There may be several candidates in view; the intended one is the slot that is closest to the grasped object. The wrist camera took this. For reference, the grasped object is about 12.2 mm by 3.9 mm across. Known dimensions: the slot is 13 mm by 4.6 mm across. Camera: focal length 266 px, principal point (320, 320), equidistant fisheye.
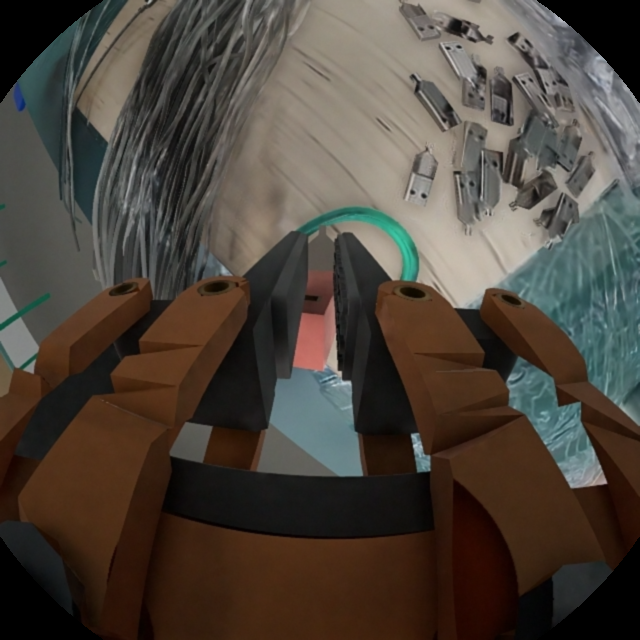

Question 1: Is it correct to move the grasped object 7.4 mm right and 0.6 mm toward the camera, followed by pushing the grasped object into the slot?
No. That move goes the wrong way. Swing the grasped object's back end 17 degrees toward the camera, pivoting on its leading end. Move the grasped object 7.4 mm left and 0.6 mm toward the camera. Then push it straight in.

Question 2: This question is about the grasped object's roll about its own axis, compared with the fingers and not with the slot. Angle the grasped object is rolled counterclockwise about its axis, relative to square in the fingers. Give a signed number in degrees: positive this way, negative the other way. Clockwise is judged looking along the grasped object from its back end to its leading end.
-11
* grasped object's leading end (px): (320, 270)
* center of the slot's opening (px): (302, 297)
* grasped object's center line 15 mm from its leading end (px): (321, 234)
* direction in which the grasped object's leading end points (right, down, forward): [-0.03, 0.98, 0.21]
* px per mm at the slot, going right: 2.4
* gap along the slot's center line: 11.5 mm
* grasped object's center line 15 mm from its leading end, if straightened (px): (320, 234)
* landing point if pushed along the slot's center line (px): (320, 296)
